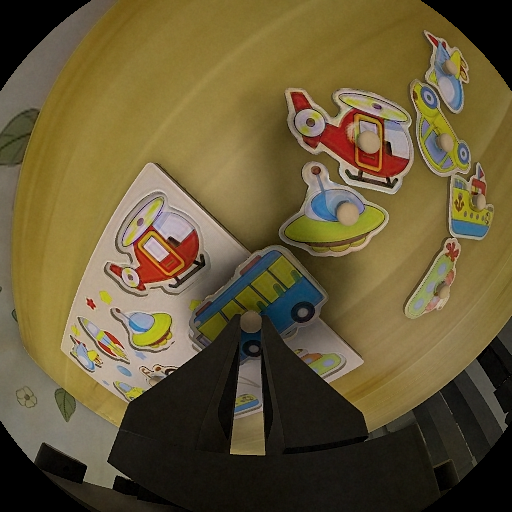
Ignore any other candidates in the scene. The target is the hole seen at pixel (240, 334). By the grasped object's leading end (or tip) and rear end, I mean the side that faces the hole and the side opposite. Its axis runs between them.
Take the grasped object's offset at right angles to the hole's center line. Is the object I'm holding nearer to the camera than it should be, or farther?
It's nearer than it should be.
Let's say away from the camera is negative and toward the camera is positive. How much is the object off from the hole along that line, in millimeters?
+26.0 mm
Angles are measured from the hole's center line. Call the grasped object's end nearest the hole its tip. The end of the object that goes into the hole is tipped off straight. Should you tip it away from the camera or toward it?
toward
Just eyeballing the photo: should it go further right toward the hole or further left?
It should go further left.
